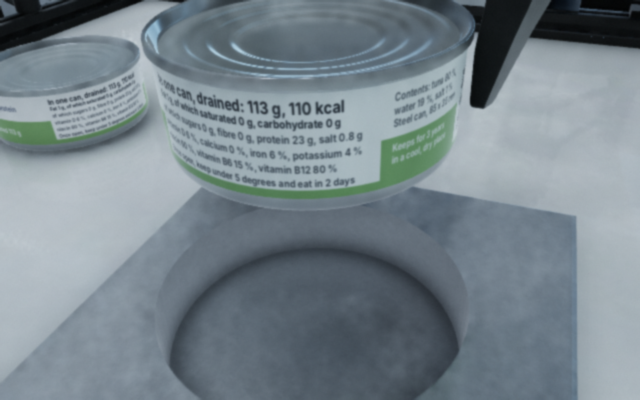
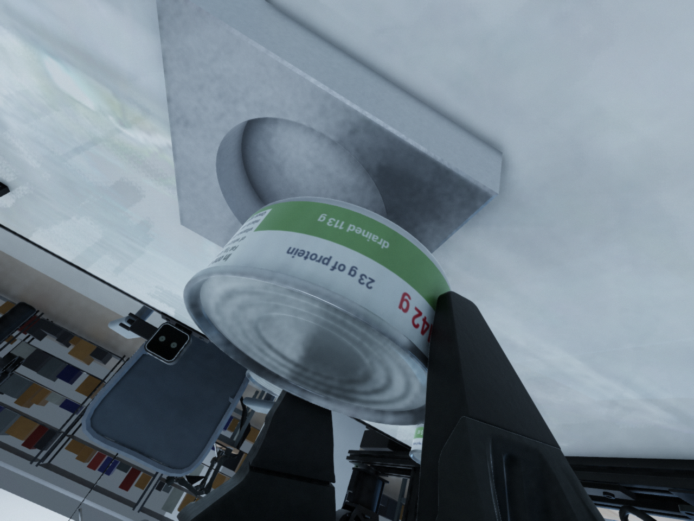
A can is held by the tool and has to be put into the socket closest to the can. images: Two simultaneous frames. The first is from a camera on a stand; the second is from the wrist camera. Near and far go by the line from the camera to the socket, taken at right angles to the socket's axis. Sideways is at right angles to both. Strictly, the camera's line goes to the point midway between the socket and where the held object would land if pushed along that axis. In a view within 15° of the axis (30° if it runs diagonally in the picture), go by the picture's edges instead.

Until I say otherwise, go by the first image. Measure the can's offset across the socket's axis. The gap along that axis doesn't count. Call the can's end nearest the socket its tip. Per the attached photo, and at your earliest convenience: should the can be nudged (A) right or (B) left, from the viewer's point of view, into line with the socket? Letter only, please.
B
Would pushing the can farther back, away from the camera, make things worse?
Yes
